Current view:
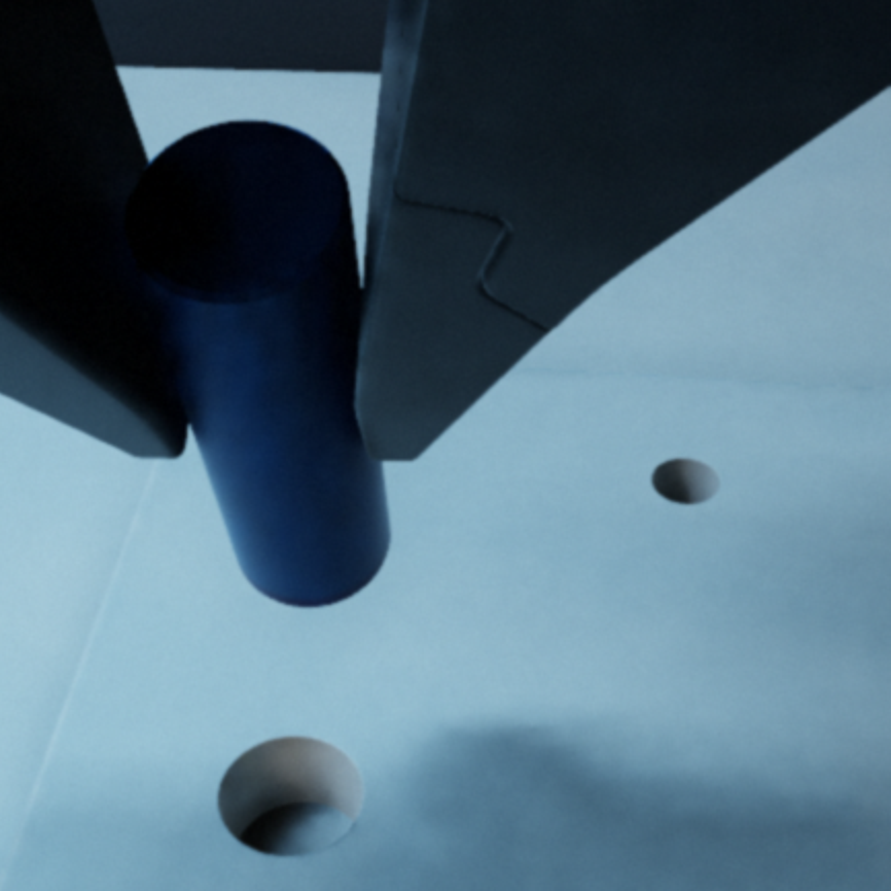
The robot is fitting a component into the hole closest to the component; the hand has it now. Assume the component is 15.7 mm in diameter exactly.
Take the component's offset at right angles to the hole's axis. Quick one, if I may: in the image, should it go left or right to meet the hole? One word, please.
left
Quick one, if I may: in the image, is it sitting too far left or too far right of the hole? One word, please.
right
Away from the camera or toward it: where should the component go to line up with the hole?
Toward it
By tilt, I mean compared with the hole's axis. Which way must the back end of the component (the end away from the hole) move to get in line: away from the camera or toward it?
Away from the camera
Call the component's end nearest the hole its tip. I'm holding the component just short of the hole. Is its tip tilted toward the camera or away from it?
Away from the camera.
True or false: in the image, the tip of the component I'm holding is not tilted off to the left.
True
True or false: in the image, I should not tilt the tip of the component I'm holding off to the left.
False
